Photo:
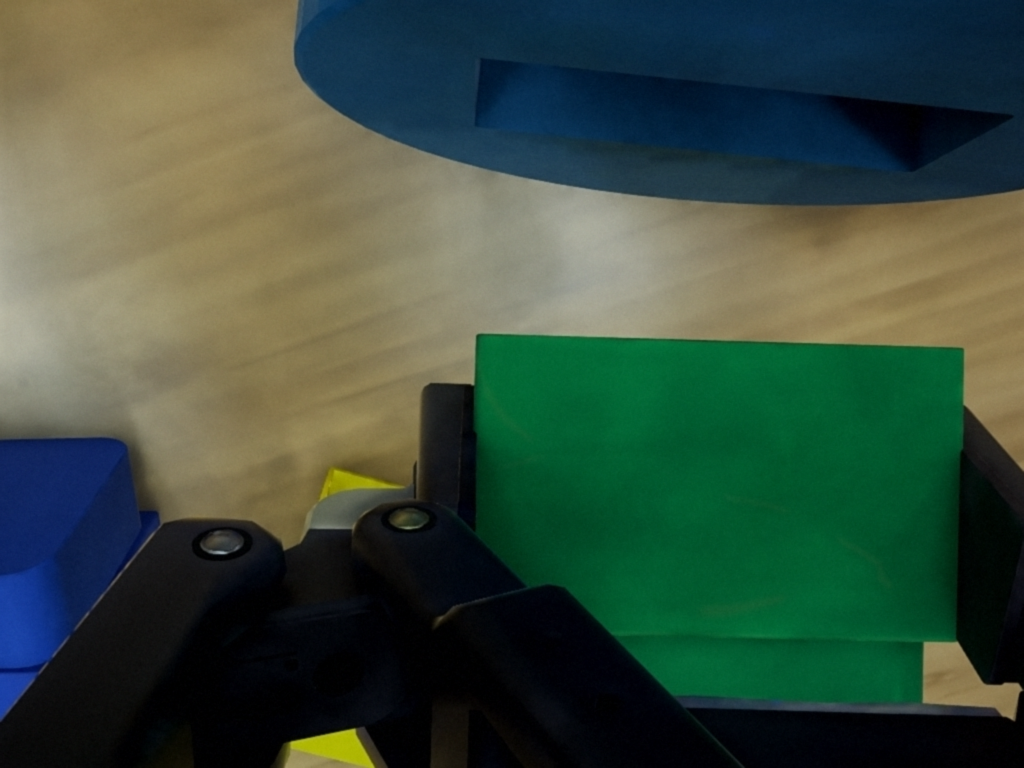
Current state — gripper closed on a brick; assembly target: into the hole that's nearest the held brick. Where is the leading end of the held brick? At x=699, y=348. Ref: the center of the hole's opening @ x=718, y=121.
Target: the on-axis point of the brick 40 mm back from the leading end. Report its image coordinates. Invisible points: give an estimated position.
x=693, y=634
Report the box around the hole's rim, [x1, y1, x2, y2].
[474, 57, 1017, 172]
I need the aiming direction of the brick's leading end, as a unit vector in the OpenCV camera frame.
[0.03, -1.00, 0.03]
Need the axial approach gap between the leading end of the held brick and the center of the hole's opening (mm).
29.9 mm
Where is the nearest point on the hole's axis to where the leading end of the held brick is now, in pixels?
x=698, y=343
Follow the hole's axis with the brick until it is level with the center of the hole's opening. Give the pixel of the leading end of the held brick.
x=718, y=137
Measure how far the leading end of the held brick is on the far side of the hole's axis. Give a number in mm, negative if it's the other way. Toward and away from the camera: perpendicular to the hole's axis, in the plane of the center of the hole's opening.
8.7
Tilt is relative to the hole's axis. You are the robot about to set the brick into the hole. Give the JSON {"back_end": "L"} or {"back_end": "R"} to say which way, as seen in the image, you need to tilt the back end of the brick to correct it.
{"back_end": "L"}
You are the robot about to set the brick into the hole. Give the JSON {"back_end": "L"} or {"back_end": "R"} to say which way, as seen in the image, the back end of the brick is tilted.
{"back_end": "R"}
